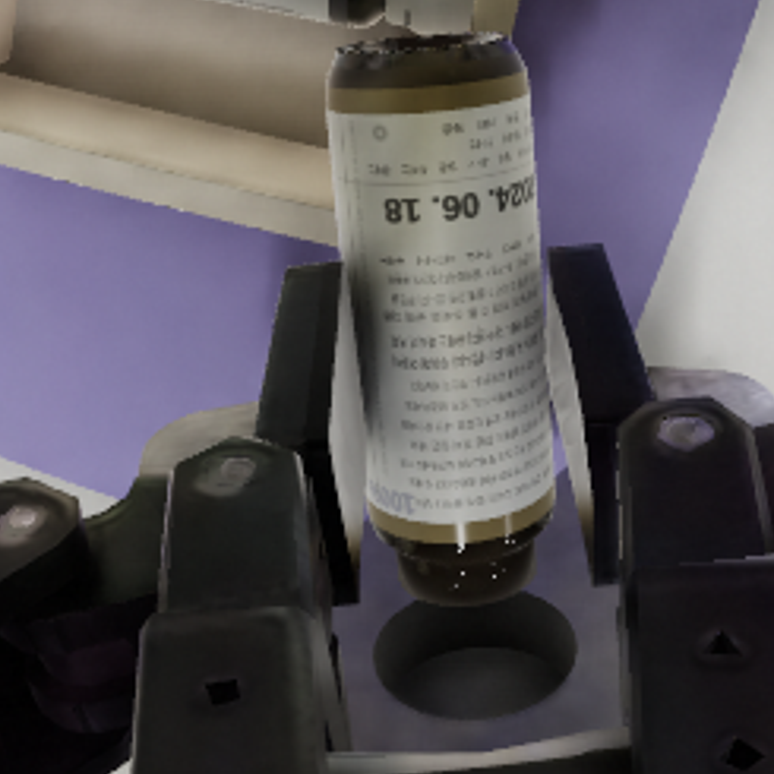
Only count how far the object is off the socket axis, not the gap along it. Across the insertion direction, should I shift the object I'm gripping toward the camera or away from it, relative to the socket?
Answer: I should shift it toward the camera.

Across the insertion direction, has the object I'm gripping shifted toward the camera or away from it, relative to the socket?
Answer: It has shifted away from the camera.

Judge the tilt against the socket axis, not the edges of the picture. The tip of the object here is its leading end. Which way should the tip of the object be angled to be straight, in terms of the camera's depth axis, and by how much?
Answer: Away from the camera, 10°

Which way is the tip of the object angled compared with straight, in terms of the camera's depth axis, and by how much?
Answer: Toward the camera, 10°
